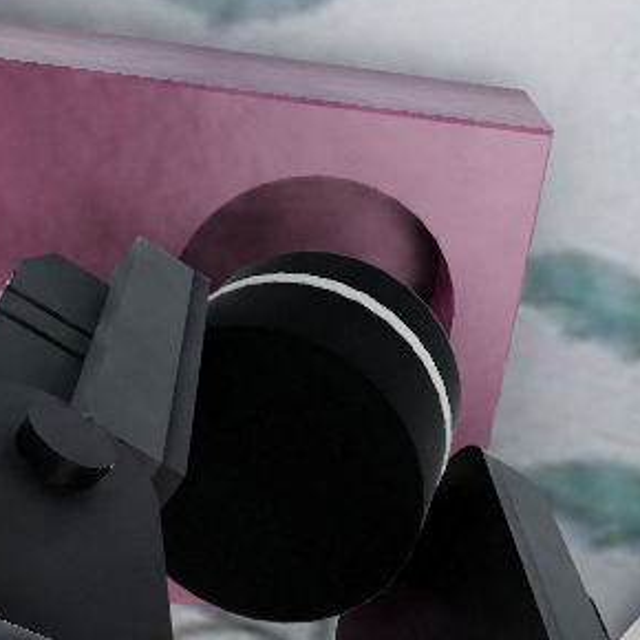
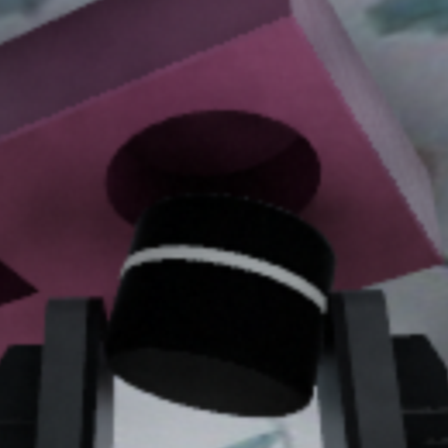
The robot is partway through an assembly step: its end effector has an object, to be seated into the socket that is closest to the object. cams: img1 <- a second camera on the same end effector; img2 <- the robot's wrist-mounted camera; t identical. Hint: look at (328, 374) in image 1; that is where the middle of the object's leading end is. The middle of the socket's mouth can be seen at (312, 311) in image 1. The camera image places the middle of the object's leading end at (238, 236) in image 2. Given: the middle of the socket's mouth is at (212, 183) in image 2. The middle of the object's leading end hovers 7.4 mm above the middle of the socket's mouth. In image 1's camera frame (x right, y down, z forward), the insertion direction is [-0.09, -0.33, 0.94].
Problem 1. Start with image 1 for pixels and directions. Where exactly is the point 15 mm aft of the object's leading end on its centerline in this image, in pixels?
(279, 450)
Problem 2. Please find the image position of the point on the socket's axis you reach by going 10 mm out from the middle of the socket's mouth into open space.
(316, 354)
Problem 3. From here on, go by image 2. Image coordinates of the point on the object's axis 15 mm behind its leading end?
(214, 341)
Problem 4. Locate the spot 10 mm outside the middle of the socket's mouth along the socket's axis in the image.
(216, 244)
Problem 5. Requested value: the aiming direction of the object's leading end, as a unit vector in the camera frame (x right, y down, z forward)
[0.22, -0.93, 0.28]
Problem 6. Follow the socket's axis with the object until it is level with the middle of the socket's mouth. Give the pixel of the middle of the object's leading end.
(234, 191)
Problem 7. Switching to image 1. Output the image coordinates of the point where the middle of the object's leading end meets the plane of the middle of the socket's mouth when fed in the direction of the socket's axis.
(325, 340)
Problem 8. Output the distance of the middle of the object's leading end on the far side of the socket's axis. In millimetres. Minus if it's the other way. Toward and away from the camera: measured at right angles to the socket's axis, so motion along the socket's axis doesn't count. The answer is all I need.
3
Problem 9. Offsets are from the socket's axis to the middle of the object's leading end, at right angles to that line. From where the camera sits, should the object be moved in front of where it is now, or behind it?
in front
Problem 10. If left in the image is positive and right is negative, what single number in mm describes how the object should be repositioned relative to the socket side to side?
+1 mm
